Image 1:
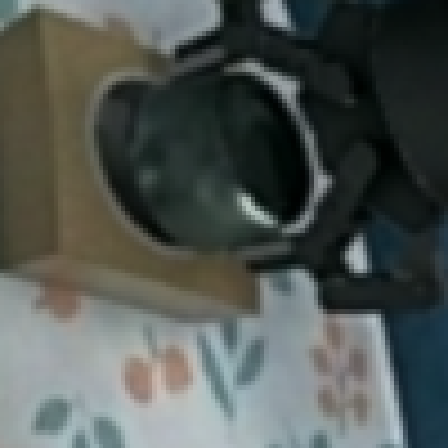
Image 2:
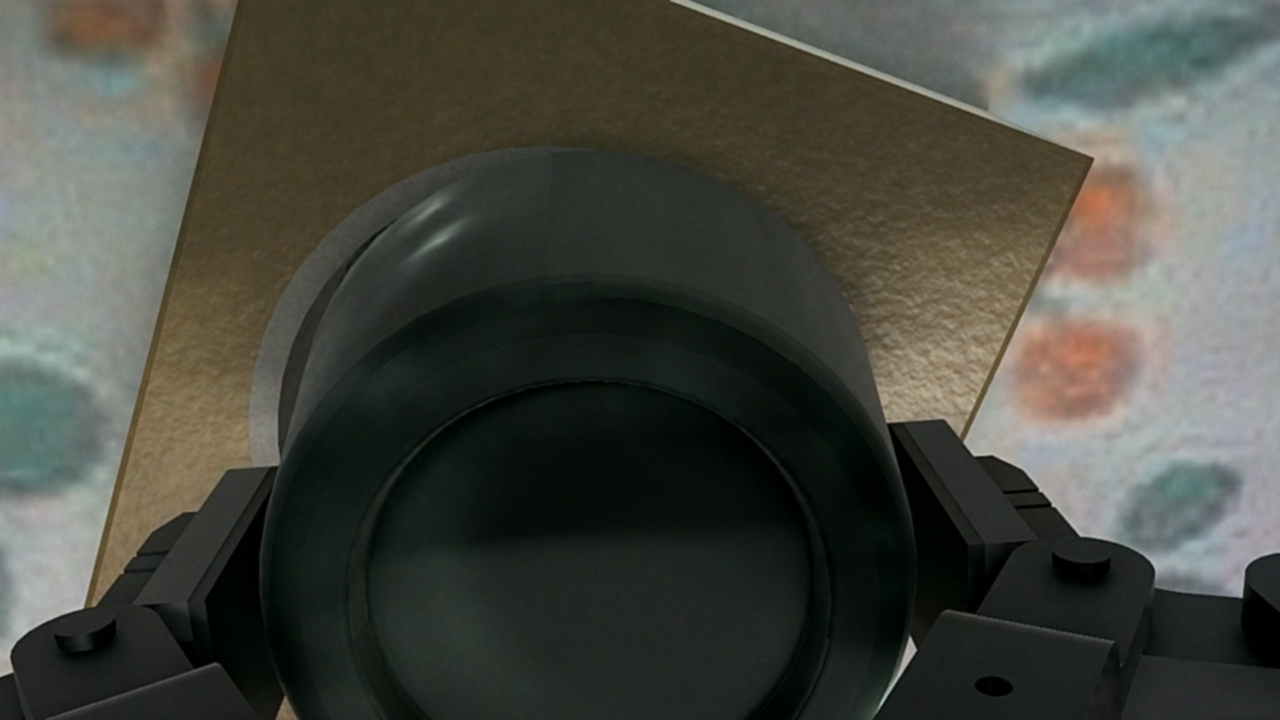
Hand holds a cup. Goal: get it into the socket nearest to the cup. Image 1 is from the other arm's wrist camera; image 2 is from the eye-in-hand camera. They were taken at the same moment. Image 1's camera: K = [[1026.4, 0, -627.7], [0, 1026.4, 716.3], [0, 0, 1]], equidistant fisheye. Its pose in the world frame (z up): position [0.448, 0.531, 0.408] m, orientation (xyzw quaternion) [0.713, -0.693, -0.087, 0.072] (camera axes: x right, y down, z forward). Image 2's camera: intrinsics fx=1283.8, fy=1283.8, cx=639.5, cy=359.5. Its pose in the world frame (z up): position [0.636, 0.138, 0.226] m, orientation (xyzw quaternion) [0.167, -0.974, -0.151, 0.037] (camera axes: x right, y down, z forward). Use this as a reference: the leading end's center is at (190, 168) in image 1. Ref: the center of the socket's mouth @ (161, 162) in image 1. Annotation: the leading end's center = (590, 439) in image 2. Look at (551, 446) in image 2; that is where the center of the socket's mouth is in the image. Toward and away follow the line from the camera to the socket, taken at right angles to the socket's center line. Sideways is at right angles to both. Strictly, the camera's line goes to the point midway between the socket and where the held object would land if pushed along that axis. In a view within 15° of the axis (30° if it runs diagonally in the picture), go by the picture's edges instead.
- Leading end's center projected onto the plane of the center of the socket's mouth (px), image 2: (592, 409)
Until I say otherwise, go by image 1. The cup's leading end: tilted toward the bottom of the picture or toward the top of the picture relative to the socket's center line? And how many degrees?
Up, 1°
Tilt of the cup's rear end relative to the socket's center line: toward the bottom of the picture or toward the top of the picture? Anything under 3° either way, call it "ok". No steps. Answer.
ok
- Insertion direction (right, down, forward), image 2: [-0.02, -0.31, 0.95]
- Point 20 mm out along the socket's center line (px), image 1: (189, 152)
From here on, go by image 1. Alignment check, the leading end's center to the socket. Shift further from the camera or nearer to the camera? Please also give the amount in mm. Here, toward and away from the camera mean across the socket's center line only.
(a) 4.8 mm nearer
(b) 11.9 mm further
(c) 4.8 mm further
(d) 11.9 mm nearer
a
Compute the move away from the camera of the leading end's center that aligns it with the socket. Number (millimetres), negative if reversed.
-4.8
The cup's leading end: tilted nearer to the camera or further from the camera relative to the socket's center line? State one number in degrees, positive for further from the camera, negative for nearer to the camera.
-2
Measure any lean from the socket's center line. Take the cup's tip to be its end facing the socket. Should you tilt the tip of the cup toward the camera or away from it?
away
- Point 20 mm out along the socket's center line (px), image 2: (544, 503)
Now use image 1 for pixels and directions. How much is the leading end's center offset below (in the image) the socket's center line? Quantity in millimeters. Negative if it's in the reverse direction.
6.7
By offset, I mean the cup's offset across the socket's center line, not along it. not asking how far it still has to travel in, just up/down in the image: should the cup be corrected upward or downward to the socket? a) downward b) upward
b
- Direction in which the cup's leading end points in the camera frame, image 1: [-0.01, -0.23, 0.97]
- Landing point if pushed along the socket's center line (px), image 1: (173, 174)
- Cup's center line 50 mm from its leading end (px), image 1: (269, 146)
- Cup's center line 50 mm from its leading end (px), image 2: (591, 612)
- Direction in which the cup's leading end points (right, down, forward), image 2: [-0.04, -0.28, 0.96]
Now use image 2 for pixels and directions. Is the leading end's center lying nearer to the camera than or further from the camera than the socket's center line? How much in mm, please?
Nearer, 6.2 mm
